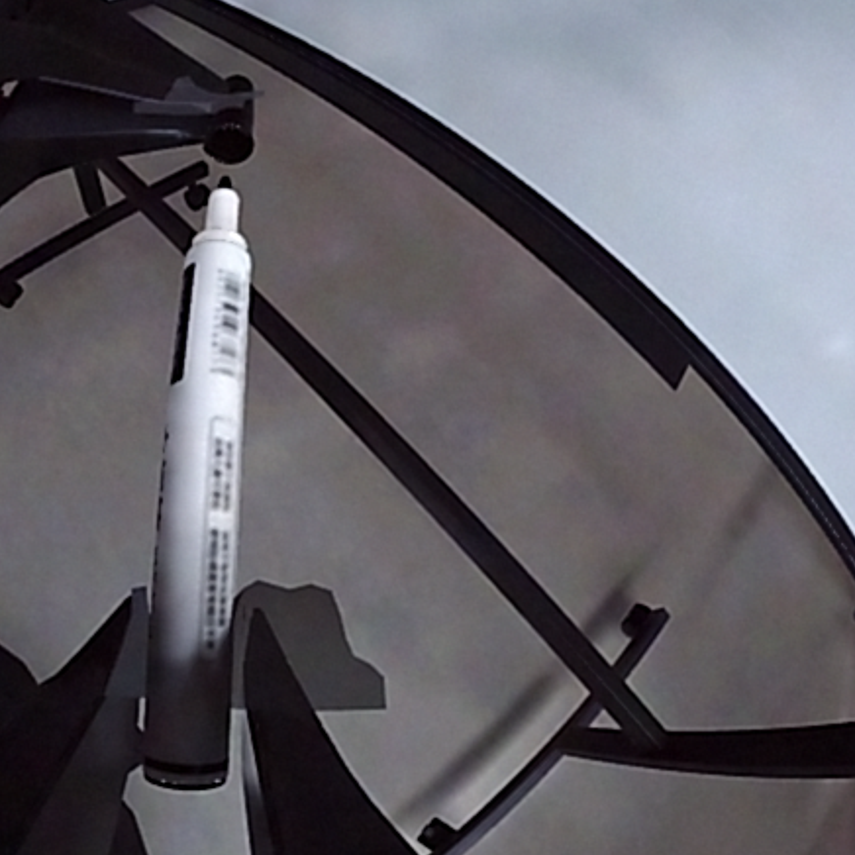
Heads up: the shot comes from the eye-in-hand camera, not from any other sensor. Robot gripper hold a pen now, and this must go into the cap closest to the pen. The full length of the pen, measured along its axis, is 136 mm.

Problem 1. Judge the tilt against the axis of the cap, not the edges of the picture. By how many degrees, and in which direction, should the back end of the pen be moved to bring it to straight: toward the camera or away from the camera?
10°, toward the camera
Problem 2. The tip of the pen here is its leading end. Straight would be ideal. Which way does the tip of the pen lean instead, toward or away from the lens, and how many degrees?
Toward the lens, 10°
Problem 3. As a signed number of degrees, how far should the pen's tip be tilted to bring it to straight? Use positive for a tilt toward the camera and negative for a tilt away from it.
-10°
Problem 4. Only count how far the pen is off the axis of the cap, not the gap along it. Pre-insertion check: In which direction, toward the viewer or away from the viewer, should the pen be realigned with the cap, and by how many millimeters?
Away from the viewer, 3 mm
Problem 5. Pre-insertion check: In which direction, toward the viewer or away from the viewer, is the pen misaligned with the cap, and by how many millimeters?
Toward the viewer, 3 mm
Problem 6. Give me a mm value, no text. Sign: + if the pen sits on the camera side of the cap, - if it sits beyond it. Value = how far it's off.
3
